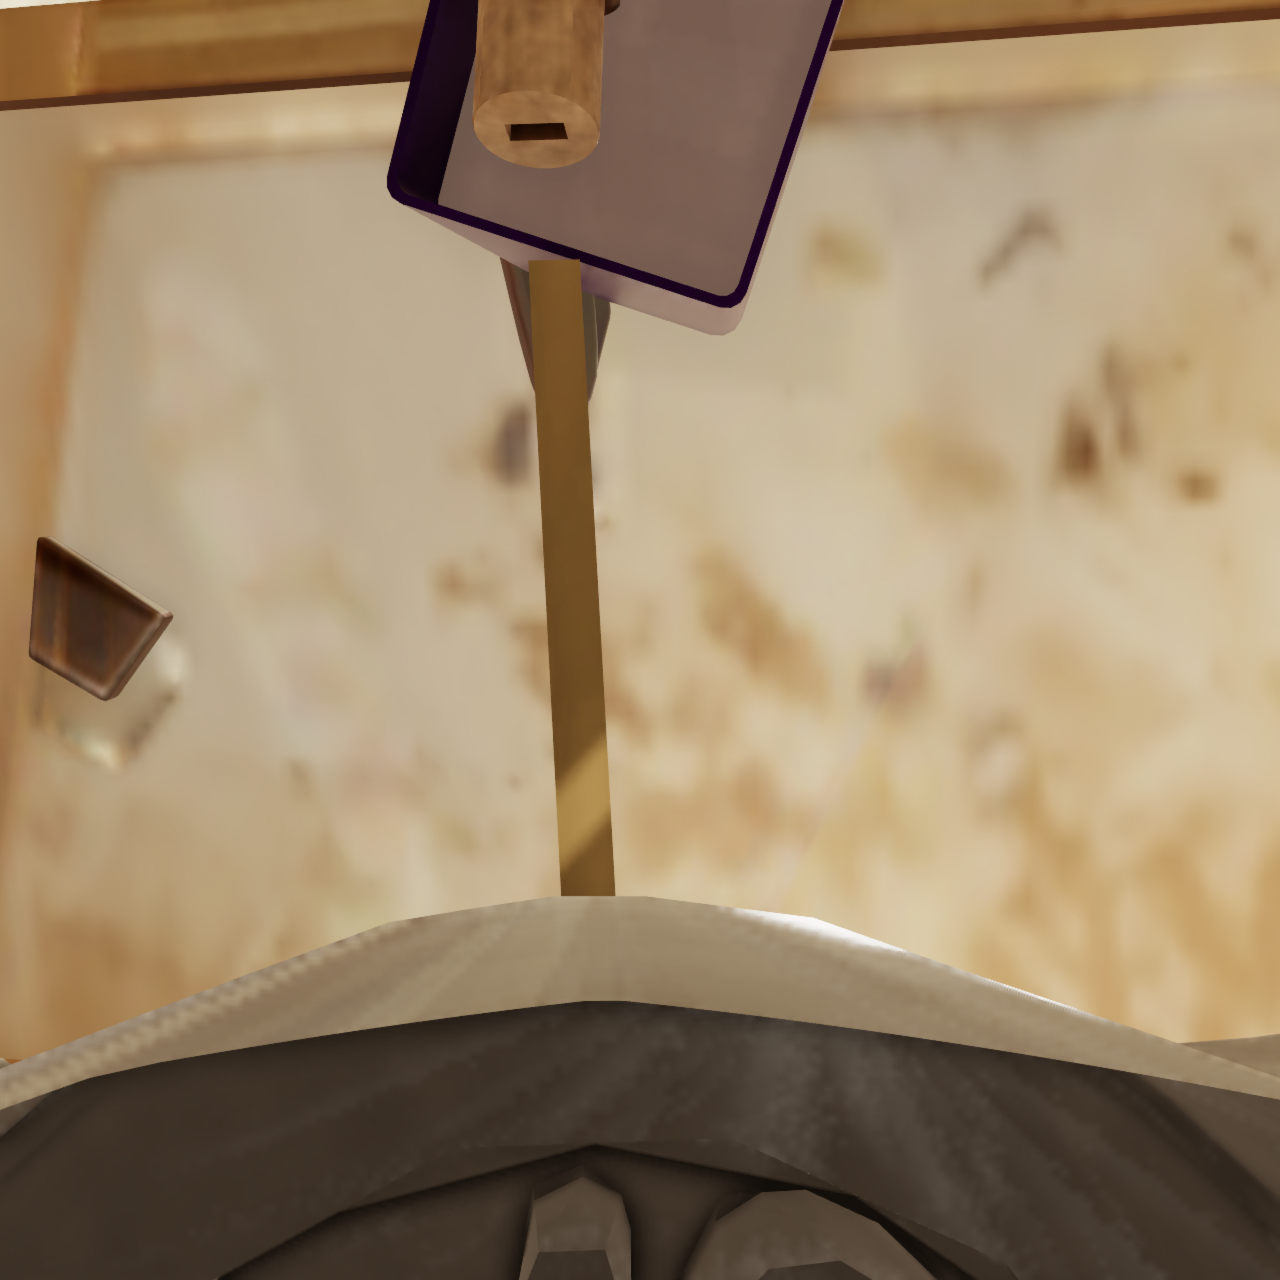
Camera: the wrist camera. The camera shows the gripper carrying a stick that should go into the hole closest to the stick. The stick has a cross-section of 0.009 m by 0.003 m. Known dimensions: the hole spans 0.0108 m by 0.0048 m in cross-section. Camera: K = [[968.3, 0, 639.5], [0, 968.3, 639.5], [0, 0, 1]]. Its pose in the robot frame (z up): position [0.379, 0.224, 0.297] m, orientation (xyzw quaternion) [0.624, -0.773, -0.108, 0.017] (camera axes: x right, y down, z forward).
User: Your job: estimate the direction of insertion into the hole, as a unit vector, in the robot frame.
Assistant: [0.93, -0.21, -0.29]
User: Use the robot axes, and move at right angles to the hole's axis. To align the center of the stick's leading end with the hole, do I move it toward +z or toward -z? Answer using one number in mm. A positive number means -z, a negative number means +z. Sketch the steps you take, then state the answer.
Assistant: Move to the right ≈ -4.2 mm, along [-0.28, -0.94, -0.21]
Move further from the camera ≈ 2.4 mm, along [-0.23, 0.28, -0.93]
z: -4.2 × -0.21 + 2.4 × -0.93 = -1.4 mm
Answer: +1.4
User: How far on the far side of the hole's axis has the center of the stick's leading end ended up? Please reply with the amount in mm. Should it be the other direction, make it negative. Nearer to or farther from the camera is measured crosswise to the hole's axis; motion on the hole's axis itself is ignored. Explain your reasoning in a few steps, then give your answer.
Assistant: Leading end at x=554, y=264, hole at x=536, y=131
Gap along the axis ≈ 25.9 mm
Pushed straight in, it lands at x=559, y=125
Its miss has a component of 8.4 px nearer to the camera
Scale that way ≈ 3.43 px/mm
Offset = 8.4 / 3.43 = 2.4 mm
Answer: -2.4
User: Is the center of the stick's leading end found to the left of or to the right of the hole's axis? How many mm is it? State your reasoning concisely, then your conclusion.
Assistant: Leading end at x=554, y=264, hole at x=536, y=131
Gap along the axis ≈ 25.9 mm
Pushed straight in, it lands at x=559, y=125
Its miss has a component of 23.3 px to the right
Scale that way ≈ 5.6 px/mm
Offset = 23.3 / 5.6 = 4.2 mm
Answer: 4.2 mm right
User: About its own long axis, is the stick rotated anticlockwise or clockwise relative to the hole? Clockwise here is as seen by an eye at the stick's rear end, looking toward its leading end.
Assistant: Clockwise
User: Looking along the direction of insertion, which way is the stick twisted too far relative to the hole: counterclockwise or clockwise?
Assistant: clockwise
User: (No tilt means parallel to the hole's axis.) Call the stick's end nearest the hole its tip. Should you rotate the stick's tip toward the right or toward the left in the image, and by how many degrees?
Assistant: Toward the right, 5°
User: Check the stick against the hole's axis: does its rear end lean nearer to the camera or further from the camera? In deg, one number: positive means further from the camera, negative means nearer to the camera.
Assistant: +1
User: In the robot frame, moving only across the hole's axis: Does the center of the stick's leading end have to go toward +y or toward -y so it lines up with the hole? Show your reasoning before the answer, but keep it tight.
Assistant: Move to the right ≈ -4.2 mm, along [-0.28, -0.94, -0.21]
Move further from the camera ≈ 2.4 mm, along [-0.23, 0.28, -0.93]
y: -4.2 × -0.94 + 2.4 × 0.28 = 4.6 mm
Answer: +y
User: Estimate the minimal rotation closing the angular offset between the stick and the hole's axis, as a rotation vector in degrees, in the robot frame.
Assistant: [-1, 2, -5]
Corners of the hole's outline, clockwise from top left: x=504, y=124, x=563, y=122, x=568, y=139, x=510, y=140
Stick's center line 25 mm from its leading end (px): x=561, y=402
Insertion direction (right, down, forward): [0.03, -0.99, 0.10]
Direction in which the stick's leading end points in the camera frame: [-0.06, -0.99, 0.08]
